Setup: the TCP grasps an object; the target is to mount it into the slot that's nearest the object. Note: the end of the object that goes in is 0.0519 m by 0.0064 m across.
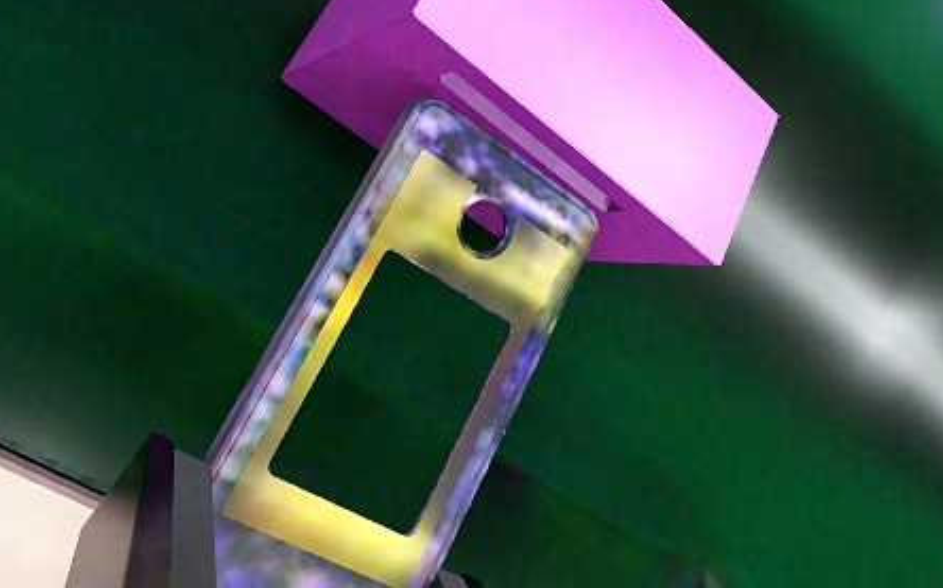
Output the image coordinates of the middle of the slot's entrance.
[533, 146]
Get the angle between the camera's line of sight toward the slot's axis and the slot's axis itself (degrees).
67
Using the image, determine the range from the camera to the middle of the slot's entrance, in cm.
18.5 cm
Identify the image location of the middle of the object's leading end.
[514, 156]
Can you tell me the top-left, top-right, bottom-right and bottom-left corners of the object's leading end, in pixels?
[419, 93], [433, 90], [602, 215], [584, 214]
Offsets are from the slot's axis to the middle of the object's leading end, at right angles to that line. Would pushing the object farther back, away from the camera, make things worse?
No
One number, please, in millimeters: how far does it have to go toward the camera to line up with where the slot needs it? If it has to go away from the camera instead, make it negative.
-3.4 mm
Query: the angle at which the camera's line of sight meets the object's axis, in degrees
72
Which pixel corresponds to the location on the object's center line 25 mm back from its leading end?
[461, 260]
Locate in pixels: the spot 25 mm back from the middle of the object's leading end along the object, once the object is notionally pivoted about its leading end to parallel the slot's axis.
[462, 258]
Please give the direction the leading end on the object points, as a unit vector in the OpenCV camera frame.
[0.45, -0.85, 0.28]
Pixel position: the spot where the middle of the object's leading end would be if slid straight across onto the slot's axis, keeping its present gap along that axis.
[523, 168]
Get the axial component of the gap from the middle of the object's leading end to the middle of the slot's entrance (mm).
5.6
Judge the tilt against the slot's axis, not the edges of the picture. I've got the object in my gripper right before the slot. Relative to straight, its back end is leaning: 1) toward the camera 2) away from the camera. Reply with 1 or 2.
2
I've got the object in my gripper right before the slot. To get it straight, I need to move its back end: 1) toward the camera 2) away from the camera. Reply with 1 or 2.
1
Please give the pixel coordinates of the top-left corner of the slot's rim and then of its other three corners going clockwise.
[434, 77], [453, 71], [625, 211], [603, 212]
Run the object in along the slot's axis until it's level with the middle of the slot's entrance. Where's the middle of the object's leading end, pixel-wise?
[525, 135]
